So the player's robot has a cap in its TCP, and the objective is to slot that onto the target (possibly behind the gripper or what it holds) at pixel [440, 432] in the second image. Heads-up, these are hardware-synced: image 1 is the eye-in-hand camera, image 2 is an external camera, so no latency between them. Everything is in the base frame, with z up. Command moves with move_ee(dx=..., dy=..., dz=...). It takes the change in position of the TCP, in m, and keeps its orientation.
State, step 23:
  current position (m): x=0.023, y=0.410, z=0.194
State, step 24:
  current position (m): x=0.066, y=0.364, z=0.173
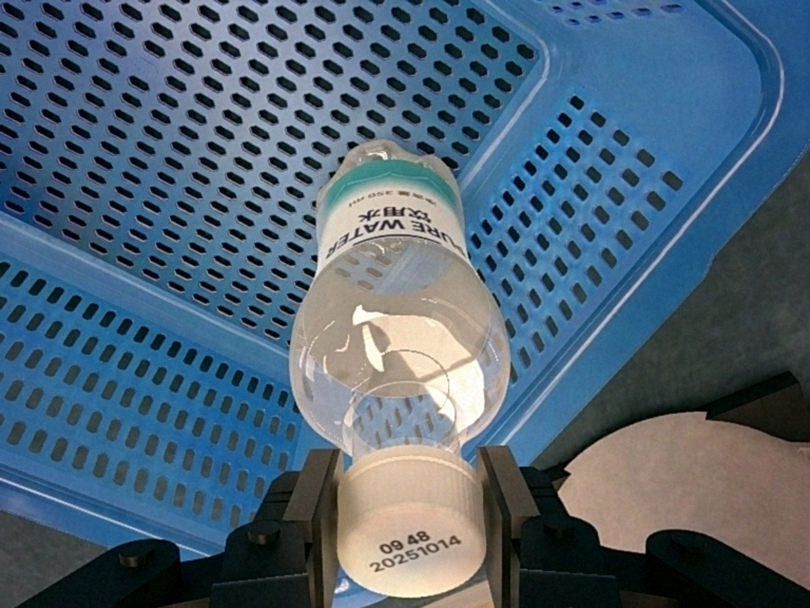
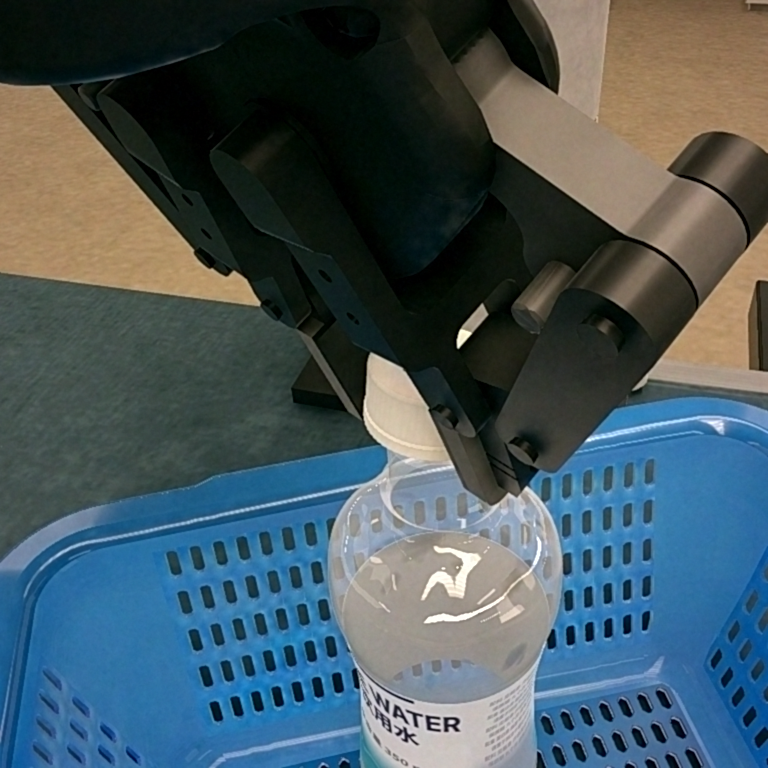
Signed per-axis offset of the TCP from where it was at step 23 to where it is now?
x=0.043, y=-0.046, z=-0.021
